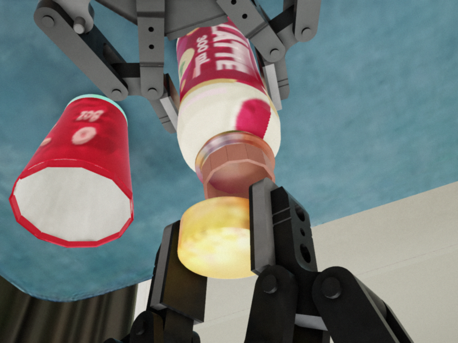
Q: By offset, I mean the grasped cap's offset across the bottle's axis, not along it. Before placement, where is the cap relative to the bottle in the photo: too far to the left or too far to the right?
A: It's too far to the left.

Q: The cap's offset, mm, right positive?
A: -7.4 mm

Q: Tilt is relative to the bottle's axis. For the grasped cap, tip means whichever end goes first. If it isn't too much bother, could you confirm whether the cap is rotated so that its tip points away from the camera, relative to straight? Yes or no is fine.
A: No

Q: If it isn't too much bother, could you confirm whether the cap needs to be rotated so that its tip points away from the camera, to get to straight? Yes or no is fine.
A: Yes

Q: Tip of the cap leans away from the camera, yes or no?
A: No

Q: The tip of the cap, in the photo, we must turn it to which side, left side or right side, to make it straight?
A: left

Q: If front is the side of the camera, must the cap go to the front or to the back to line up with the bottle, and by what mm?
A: To the back, 1.5 mm.

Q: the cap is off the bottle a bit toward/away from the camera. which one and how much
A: toward, 1.5 mm
